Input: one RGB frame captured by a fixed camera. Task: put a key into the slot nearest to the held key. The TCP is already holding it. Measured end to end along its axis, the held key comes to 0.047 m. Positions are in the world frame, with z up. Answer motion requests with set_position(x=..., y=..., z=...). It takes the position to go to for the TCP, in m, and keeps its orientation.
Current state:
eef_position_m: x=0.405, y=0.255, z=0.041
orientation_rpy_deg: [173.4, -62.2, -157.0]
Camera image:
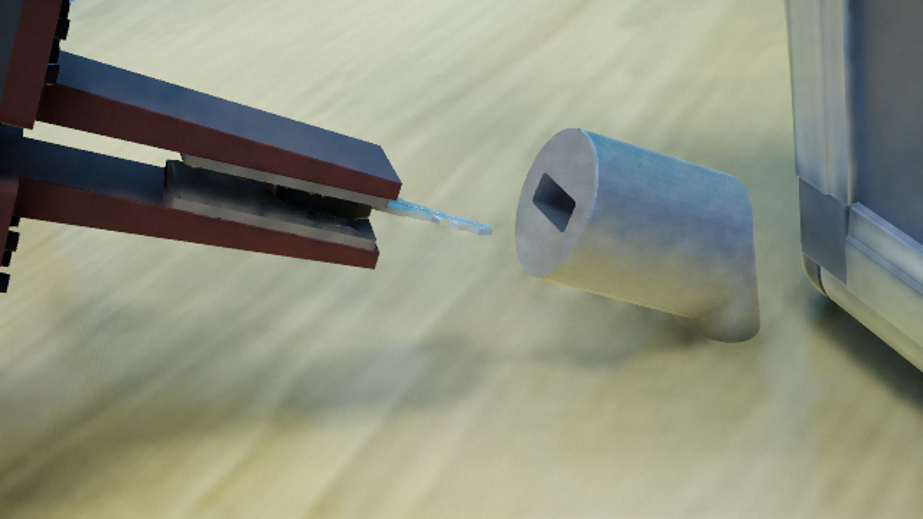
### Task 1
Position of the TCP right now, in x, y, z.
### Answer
x=0.405, y=0.255, z=0.041
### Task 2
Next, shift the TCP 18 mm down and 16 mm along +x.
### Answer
set_position(x=0.421, y=0.255, z=0.023)
